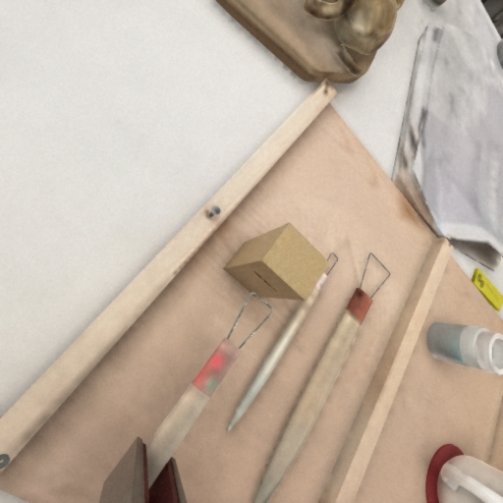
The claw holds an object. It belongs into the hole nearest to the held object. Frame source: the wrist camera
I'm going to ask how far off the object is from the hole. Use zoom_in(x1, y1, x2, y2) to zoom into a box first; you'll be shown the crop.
zoom_in(140, 260, 310, 430)
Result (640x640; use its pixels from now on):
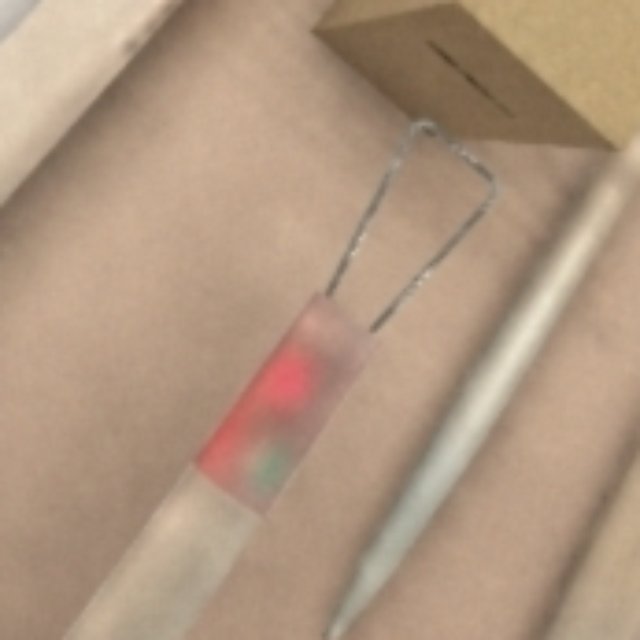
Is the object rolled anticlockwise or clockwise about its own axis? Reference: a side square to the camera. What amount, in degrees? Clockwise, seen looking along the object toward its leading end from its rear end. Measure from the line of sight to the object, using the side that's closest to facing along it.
clockwise, 23°
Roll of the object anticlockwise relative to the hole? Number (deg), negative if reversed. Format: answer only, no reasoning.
0
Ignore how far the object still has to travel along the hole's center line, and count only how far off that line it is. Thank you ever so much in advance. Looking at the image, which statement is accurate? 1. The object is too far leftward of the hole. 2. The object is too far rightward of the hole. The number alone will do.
2
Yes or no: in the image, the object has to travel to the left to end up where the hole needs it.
Yes
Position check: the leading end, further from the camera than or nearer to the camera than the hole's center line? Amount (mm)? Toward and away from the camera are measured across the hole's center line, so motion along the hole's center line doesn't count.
Can't tell exactly from this view: probably between 13 mm nearer and 2 mm nearer. I'd look again from closer, or from another side.
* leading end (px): (463, 149)
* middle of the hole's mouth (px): (471, 80)
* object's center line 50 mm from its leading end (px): (294, 393)
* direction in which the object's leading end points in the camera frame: [0.58, -0.74, 0.34]
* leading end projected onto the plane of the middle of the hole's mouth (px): (503, 90)
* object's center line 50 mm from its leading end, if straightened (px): (295, 394)
